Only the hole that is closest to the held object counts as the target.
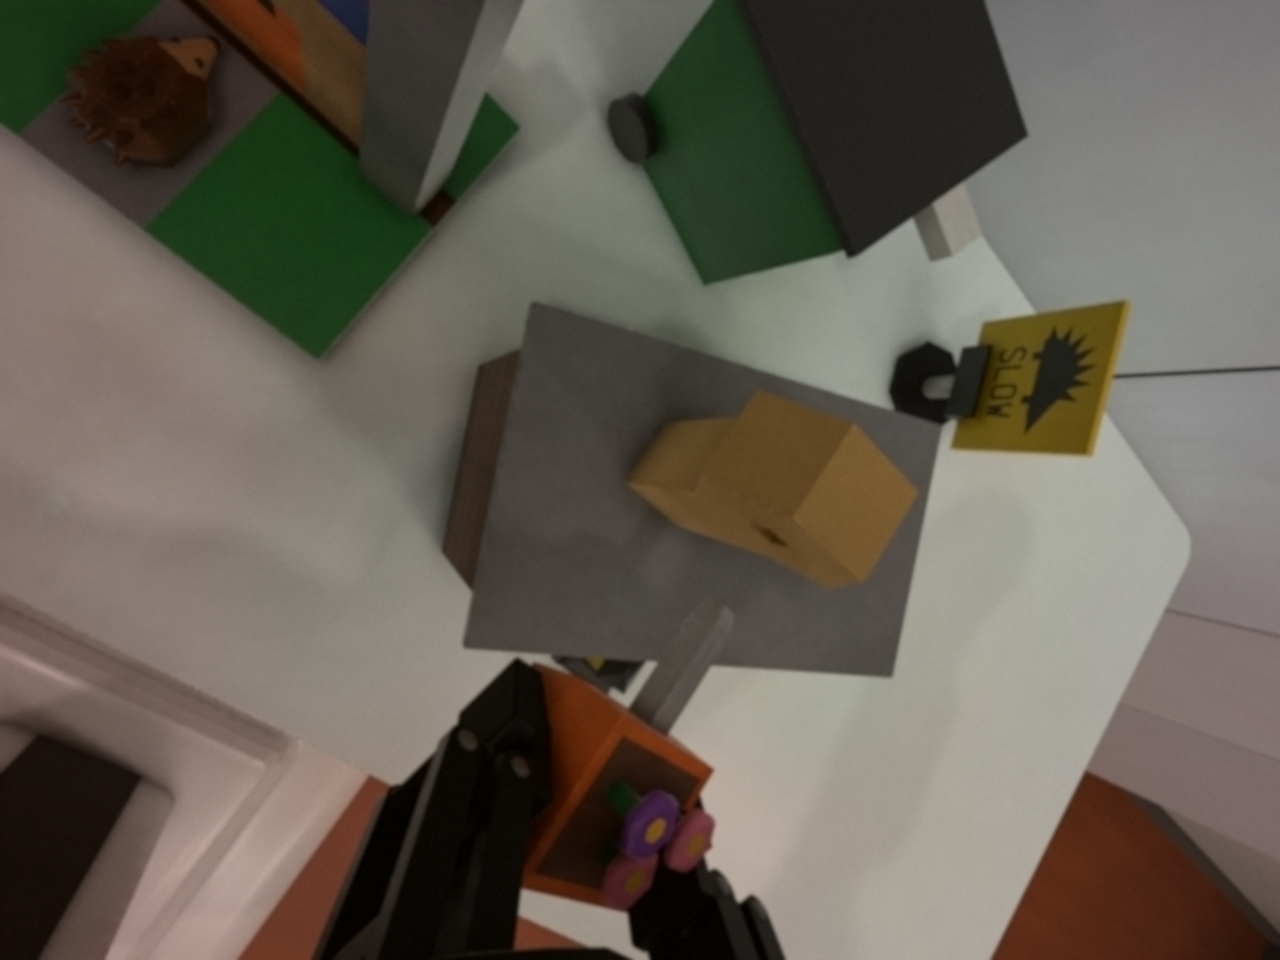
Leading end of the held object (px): [722, 605]
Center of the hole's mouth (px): [769, 535]
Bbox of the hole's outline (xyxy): [747, 522, 790, 548]
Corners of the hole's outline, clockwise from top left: [747, 522], [768, 528], [790, 548], [769, 542]
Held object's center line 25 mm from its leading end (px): [655, 709]
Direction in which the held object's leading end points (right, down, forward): [0.57, -0.79, 0.22]
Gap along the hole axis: 22.0 mm
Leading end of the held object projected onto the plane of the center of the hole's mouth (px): [778, 519]
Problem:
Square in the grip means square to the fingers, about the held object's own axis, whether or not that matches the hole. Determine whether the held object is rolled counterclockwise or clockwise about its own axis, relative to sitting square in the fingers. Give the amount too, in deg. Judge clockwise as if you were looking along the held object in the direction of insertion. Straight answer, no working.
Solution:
20 degrees clockwise
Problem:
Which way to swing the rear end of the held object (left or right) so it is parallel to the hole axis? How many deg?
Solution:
0 degrees
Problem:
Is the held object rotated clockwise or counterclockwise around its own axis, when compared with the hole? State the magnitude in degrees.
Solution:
19 degrees clockwise
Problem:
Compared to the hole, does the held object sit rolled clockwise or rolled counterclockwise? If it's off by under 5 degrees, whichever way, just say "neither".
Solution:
Clockwise
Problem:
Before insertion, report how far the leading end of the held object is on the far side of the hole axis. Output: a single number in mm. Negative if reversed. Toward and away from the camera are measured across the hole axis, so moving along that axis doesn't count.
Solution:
-17.3
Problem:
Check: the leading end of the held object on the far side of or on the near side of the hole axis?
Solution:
Near side
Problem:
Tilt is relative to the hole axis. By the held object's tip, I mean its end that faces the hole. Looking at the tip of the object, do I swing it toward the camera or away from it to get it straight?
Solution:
Toward
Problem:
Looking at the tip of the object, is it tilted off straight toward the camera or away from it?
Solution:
Away
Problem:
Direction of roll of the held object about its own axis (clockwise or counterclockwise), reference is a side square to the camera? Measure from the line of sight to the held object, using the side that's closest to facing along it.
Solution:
Counterclockwise
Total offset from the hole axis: 17.3 mm
